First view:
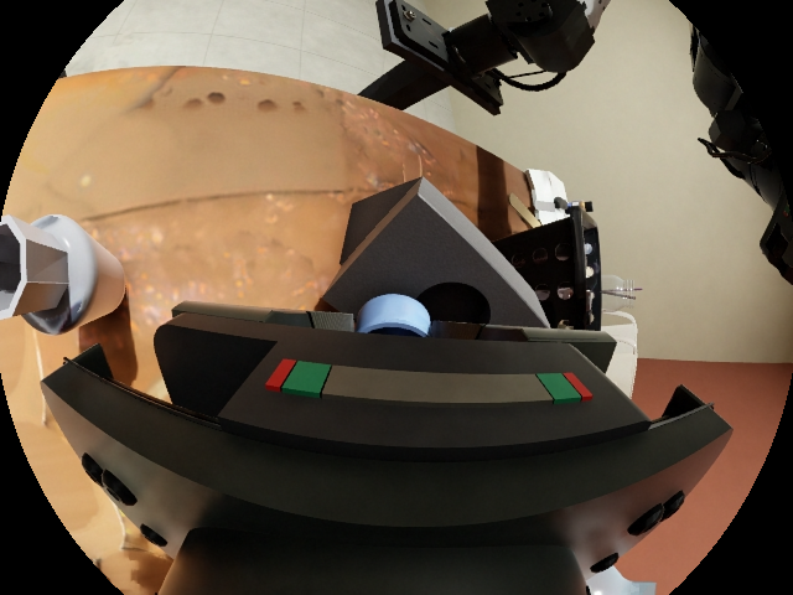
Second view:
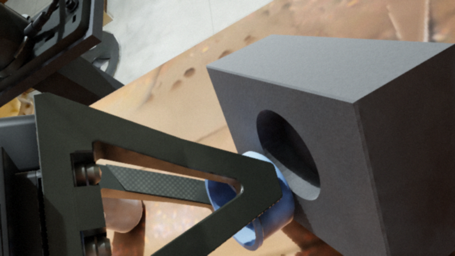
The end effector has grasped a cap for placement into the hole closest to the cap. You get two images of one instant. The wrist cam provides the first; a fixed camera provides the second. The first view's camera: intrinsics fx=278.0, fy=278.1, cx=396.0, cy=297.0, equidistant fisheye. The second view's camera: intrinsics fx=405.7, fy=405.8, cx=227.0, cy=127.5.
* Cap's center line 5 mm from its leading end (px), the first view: (393, 329)
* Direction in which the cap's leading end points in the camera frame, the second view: [0.80, -0.42, 0.42]
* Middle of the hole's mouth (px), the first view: (450, 317)
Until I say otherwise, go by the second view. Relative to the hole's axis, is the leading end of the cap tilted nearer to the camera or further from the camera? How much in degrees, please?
Further, 7 deg
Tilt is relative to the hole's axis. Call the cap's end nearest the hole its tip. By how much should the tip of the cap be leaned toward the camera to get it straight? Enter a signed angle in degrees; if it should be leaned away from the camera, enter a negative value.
7°
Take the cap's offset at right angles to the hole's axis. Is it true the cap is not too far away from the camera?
No
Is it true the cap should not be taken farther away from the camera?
Yes
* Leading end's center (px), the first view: (393, 321)
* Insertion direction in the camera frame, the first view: [0.14, -0.57, 0.81]
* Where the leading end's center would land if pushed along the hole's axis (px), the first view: (394, 318)
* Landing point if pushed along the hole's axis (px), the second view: (274, 182)
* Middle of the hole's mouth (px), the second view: (285, 155)
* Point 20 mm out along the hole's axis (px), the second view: (238, 183)
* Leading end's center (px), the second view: (269, 185)
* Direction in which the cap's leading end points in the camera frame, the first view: [0.02, -0.59, 0.81]
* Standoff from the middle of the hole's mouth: 2 mm
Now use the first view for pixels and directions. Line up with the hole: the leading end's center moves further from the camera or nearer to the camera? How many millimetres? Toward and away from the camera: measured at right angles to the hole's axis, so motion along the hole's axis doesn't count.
Nearer, 4 mm
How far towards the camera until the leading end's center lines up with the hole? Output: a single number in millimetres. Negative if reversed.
4
